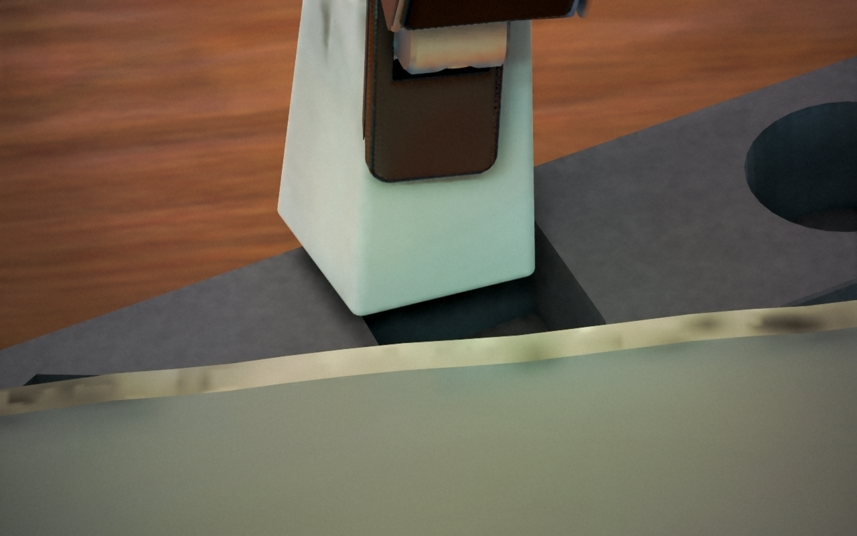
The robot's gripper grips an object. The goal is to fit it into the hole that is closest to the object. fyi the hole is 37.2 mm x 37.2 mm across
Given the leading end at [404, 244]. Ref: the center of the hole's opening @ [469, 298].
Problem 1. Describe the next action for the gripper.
Tilt the object's tail end 9.2 degrees left and 5.0 degrees closer to the camera, pivoting on its leading end. Twist it 3.4 degrees clockwise, as seen from its tail end. Move the object 10 mm right and 11 mm closer to the camera. Then slide it straight in.

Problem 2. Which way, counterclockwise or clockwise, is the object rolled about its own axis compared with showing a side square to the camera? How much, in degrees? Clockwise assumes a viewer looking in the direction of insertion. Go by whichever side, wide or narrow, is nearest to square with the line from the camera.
26.8 degrees counterclockwise
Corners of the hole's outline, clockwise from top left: [334, 270], [523, 205], [609, 326], [411, 398]
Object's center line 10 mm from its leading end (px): [407, 198]
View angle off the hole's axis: 48.4 degrees
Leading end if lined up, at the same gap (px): [466, 277]
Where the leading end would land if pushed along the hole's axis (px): [407, 264]
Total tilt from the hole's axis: 10.5 degrees
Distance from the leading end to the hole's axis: 15 mm
